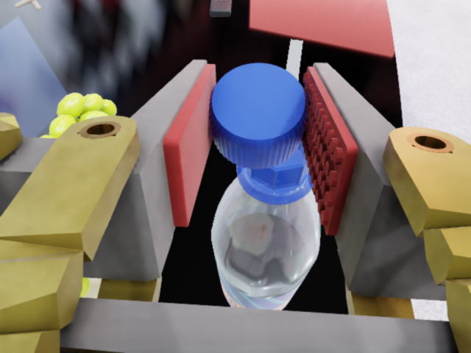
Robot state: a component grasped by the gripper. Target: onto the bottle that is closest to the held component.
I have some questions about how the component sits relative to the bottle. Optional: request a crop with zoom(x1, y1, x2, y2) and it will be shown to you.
zoom(170, 40, 380, 250)
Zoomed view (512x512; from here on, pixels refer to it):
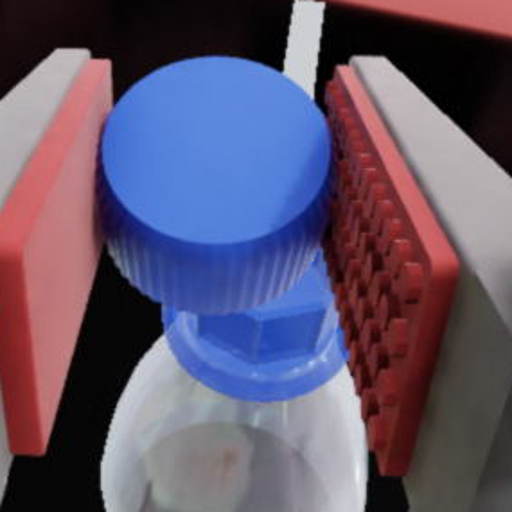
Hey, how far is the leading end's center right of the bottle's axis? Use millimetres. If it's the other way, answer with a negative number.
-8.7
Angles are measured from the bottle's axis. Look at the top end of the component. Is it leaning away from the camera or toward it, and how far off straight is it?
Toward the camera, 9 degrees
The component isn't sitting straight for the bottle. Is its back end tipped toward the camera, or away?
Toward
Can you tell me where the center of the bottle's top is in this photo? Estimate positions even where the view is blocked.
(270, 250)
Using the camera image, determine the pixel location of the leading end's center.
(212, 216)
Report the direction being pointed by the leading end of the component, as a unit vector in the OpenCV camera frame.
[0.04, 0.39, 0.92]
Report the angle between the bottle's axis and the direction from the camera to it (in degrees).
39°
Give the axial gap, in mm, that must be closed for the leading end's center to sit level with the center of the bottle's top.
6.8 mm
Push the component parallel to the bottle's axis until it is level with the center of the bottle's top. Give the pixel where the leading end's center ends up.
(210, 247)
